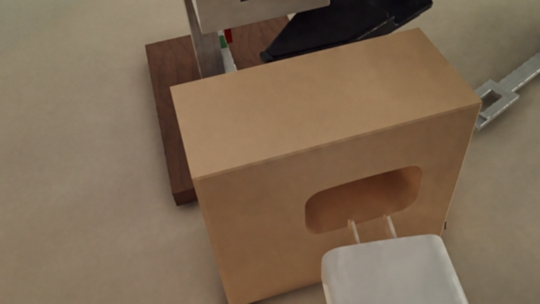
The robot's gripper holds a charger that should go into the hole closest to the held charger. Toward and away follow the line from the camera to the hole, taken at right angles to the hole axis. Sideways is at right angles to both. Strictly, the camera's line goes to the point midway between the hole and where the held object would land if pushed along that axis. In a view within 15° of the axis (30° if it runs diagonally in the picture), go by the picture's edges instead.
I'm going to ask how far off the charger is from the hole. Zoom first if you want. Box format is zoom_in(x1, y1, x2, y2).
zoom_in(260, 64, 500, 304)
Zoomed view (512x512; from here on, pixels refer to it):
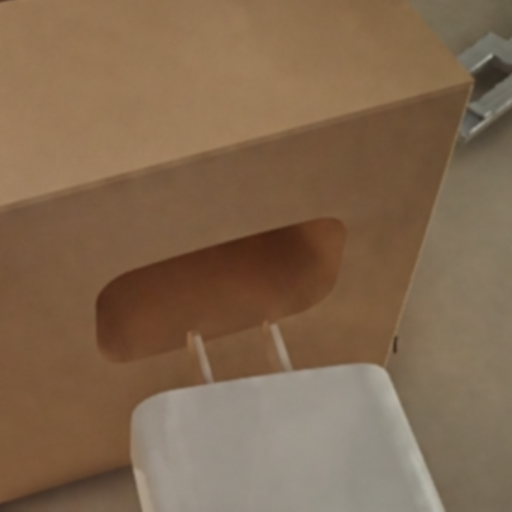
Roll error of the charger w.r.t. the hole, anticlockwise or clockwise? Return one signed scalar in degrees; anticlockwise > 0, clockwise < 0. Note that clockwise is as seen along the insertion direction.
-1
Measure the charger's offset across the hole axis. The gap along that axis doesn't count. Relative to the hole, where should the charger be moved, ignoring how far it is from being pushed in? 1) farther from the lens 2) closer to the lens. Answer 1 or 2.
2
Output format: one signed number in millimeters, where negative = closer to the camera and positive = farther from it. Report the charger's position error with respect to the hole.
7
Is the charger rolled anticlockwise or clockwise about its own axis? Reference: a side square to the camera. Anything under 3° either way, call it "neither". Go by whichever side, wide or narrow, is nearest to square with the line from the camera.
Clockwise
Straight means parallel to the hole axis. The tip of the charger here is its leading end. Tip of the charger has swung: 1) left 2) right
2
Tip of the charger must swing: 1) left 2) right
1
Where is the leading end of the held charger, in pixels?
(229, 330)
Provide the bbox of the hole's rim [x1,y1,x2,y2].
[94, 206, 353, 372]
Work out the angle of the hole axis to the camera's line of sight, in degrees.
58
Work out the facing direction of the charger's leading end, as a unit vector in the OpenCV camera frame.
[-0.13, -0.73, 0.67]
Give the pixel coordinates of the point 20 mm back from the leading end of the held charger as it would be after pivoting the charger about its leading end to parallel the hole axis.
(281, 432)
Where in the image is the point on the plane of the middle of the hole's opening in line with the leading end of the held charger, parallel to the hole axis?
(222, 317)
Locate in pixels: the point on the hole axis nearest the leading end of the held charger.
(227, 306)
